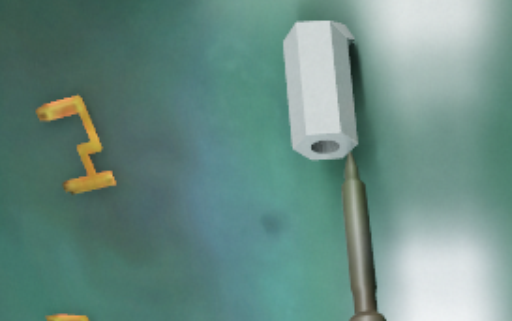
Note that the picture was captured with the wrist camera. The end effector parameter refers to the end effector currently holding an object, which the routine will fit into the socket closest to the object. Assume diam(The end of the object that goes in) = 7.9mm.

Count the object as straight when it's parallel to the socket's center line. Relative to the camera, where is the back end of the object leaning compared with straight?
Toward the camera
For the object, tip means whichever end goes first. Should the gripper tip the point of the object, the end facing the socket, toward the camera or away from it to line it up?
Toward the camera
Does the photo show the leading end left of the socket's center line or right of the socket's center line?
Right
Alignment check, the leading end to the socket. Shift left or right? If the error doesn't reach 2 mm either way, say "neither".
Left
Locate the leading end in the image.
[349, 152]
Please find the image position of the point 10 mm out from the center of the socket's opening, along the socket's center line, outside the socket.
[328, 176]
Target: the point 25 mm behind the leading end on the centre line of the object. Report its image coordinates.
[357, 225]
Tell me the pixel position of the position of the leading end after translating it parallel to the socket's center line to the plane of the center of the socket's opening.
[349, 145]
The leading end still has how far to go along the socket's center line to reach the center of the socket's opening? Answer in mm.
2.6 mm
